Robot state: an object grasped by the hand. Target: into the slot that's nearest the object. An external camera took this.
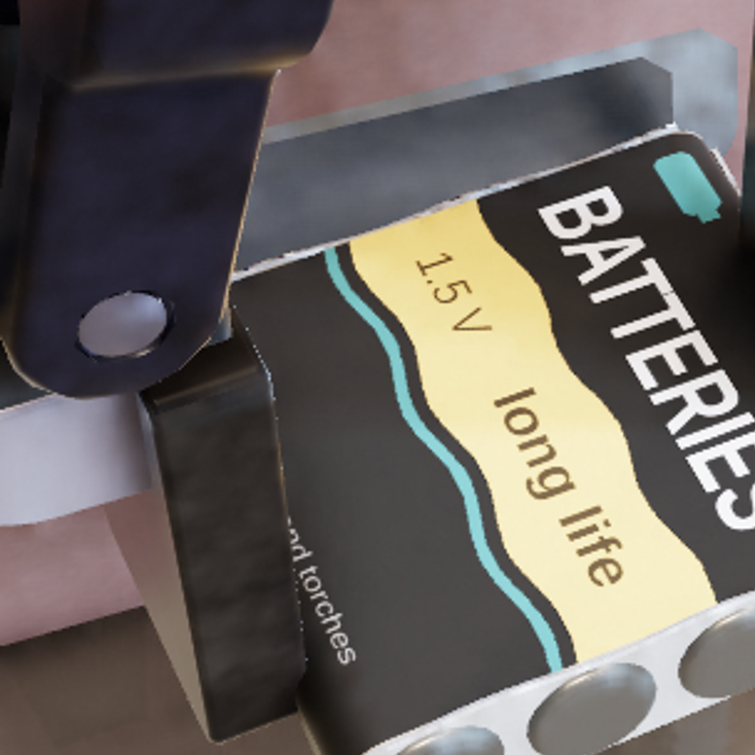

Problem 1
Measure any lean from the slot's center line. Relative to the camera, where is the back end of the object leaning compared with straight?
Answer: Away from the camera
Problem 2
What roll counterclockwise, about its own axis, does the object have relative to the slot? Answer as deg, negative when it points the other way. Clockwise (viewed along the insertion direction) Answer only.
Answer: +4
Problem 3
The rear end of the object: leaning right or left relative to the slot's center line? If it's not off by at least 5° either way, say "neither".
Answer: neither
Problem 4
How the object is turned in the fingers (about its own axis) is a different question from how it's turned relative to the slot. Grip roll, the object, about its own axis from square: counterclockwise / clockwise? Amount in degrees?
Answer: counterclockwise, 2°
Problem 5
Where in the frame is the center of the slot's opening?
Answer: (395, 178)
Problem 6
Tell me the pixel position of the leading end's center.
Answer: (429, 253)
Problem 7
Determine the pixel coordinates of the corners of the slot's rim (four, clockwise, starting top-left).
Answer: (83, 186), (671, 49), (673, 170), (109, 311)
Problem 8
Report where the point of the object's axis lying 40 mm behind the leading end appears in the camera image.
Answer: (652, 651)
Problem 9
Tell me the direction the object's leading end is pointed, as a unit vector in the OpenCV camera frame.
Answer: [-0.48, -0.70, 0.53]
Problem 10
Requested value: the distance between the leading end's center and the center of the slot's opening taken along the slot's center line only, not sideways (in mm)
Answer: 9.4 mm
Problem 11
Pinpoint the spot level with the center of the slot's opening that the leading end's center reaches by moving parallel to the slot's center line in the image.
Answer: (390, 181)
